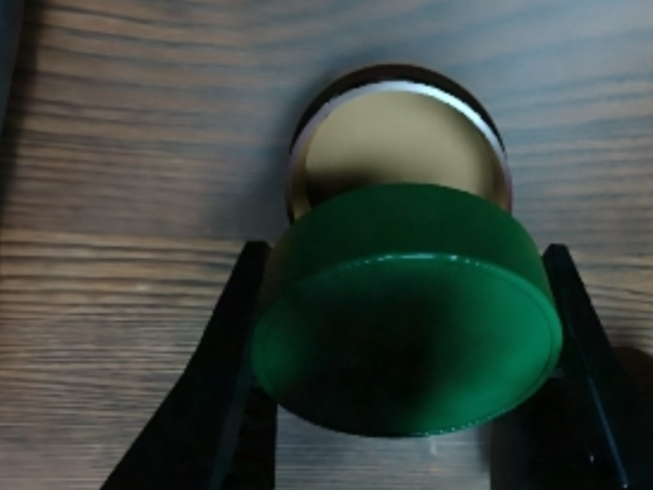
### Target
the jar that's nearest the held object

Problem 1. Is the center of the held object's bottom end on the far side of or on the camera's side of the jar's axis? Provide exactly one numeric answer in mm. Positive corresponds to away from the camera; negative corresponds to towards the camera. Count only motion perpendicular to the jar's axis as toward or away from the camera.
18.6
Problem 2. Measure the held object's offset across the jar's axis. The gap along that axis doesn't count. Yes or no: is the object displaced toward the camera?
No
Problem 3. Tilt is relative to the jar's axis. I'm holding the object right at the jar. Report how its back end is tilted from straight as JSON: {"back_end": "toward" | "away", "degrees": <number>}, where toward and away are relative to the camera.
{"back_end": "away", "degrees": 19.8}
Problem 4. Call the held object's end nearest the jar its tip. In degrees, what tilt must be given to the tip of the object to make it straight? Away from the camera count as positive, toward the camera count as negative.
+19.8°
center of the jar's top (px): (402, 206)
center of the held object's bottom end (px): (410, 300)
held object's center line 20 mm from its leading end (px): (413, 366)
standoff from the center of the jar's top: 17.9 mm
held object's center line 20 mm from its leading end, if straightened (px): (412, 343)
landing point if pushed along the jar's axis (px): (408, 271)
